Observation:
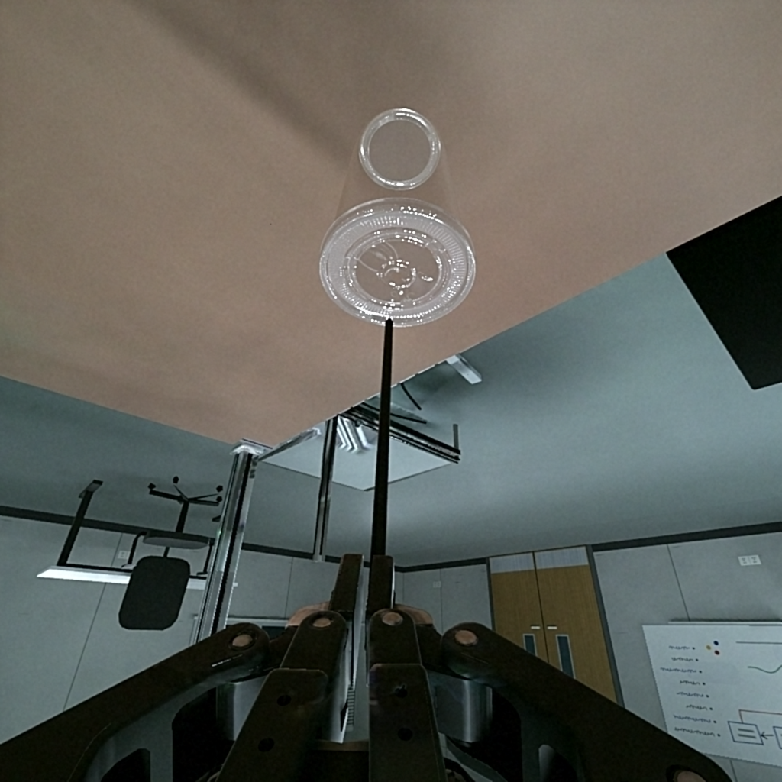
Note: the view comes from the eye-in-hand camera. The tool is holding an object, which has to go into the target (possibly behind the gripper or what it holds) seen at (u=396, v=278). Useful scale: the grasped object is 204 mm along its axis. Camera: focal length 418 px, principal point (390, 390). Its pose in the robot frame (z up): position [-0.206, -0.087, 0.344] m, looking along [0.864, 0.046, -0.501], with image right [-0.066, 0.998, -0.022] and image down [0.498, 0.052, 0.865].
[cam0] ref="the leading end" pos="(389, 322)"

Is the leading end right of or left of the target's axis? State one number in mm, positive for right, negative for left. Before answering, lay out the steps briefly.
Leading end at (389, 322), target at (396, 278)
Gap along the axis ≈ 13.3 mm
Pushed straight in, it lands at (389, 307)
Its miss has a component of 6.5 px left
Scale that way ≈ 1.48 px/mm
Offset = 6.5 / 1.48 = 4.4 mm
Answer: -4.4

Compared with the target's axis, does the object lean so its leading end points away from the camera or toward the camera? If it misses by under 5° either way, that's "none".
away

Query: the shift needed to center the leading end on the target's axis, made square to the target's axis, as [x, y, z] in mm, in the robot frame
[-28.5, 2.9, 0.0]

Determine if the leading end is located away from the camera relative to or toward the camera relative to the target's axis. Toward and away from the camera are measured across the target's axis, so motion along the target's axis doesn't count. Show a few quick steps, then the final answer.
Leading end at (389, 322), target at (396, 278)
Gap along the axis ≈ 13.3 mm
Pushed straight in, it lands at (389, 307)
Its miss has a component of 29.4 px away from the camera
Scale that way ≈ 1.04 px/mm
Offset = 29.4 / 1.04 = 28.3 mm
Answer: away

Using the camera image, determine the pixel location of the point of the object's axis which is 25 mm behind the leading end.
(388, 341)

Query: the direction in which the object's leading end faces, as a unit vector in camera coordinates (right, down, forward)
[0.02, -0.63, 0.78]

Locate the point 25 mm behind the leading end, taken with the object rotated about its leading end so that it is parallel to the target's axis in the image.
(388, 352)

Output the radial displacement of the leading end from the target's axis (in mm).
28.7 mm
